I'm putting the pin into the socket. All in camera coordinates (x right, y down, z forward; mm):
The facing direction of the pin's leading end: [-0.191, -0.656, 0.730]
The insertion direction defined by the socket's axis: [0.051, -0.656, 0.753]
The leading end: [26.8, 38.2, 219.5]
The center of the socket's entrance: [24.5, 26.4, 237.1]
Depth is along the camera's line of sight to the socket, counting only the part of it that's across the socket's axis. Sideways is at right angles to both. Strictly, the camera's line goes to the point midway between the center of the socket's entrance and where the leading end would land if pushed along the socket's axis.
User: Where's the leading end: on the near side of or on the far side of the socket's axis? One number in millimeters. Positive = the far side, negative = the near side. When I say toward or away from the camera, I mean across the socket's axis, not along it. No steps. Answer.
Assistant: -2.3

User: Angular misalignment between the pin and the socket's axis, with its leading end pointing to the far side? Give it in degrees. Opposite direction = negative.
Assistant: -2

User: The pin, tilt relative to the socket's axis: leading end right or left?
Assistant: Left

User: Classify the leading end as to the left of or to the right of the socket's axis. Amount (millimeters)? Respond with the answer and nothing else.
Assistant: Right, 3.7 mm
